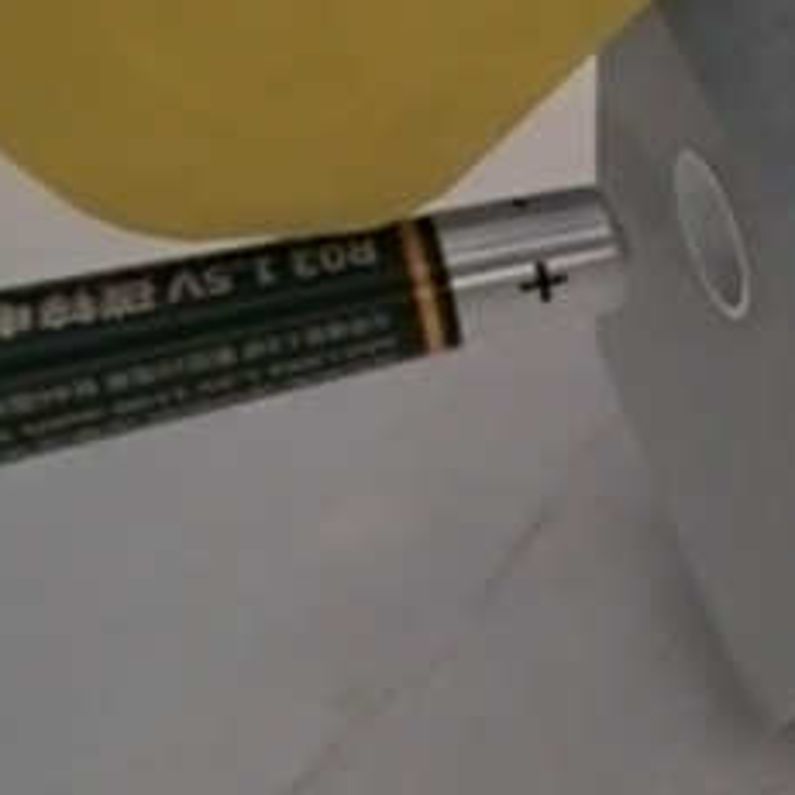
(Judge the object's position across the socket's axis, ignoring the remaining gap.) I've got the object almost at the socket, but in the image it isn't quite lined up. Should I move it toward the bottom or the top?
bottom

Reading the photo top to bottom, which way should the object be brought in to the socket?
Toward the bottom

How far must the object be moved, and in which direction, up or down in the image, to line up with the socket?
1.5 mm down

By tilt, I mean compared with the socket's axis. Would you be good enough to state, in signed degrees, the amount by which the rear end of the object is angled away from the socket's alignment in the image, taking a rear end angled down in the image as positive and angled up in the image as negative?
-5°

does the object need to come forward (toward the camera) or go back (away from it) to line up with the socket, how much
forward, 3.0 mm

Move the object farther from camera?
No
